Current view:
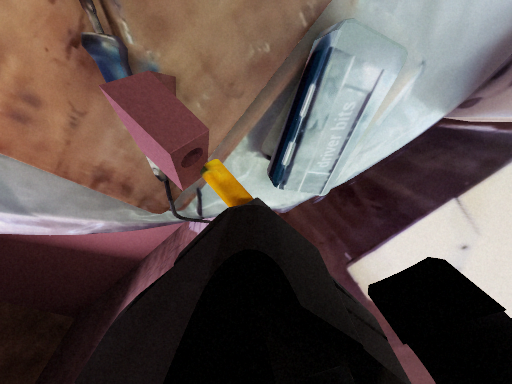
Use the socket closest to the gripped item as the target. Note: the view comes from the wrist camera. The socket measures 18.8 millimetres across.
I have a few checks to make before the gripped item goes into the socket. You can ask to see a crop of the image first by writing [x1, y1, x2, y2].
[160, 130, 260, 230]
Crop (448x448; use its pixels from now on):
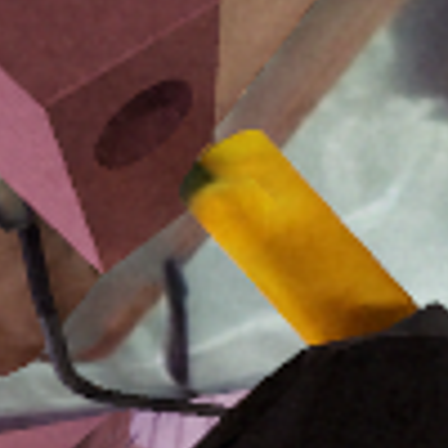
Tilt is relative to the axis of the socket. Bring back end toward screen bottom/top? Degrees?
Toward screen top, 4°
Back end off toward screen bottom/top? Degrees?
Toward screen bottom, 4°
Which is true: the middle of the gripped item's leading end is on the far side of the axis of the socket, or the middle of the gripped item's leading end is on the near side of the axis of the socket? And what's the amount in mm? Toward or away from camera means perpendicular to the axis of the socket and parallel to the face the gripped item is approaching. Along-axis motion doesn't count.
far side, 7.9 mm
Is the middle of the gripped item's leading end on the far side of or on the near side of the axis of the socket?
far side
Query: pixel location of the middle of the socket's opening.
(146, 124)
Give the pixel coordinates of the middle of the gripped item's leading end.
(204, 146)
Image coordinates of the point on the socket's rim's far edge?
(164, 141)
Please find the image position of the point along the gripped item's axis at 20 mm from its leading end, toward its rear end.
(281, 232)
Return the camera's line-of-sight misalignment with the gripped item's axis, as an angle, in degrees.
65°
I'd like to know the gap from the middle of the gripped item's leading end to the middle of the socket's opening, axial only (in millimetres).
5.9 mm
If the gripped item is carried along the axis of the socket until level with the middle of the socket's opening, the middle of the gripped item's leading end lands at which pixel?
(179, 122)
